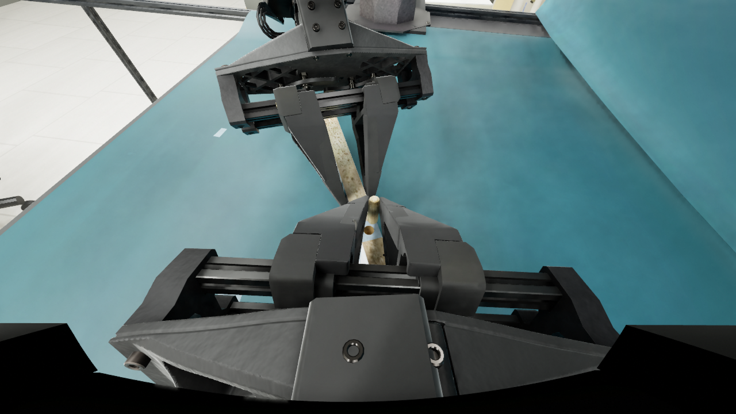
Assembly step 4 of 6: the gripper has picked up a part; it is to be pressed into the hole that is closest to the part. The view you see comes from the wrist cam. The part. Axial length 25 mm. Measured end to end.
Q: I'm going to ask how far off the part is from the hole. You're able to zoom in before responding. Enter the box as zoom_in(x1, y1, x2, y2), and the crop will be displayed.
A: zoom_in(330, 170, 430, 270)
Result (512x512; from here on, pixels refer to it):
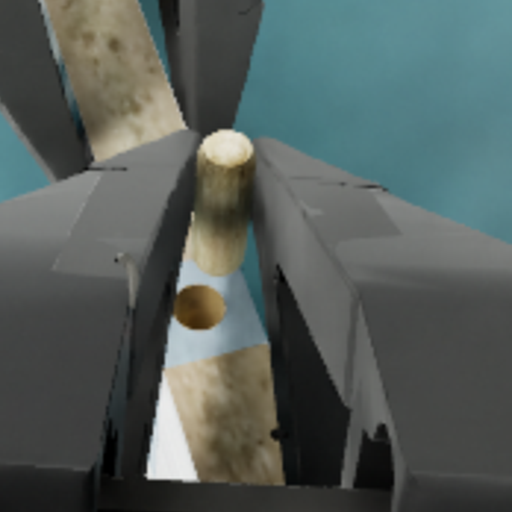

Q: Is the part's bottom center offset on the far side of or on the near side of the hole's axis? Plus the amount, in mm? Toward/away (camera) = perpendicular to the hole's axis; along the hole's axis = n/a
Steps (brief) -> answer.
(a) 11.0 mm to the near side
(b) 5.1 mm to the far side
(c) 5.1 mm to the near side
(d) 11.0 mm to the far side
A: Bottom at (217, 259), hole at (198, 307)
Gap along the axis ≈ 5.6 mm
Pushed straight in, it lands at (215, 279)
Its miss has a component of 29.3 px to the far side
Scale that way ≈ 5.69 px/mm
Offset = 29.3 / 5.69 = 5.1 mm
Answer: b

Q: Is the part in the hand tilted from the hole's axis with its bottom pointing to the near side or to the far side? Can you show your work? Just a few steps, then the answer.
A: If it were straight, the part would be seen about 33° from end-on
It's seen about 37° from end-on
Its top leans 37 - 33 = 4° to the far side, so its bottom points to the near side
Answer: near side

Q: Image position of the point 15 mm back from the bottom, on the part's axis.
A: (223, 195)

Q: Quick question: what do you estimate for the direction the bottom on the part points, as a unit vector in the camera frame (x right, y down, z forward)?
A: [-0.04, 0.64, 0.77]

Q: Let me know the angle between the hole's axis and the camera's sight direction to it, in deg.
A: 31°

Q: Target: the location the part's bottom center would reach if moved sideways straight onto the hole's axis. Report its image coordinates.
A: (200, 287)
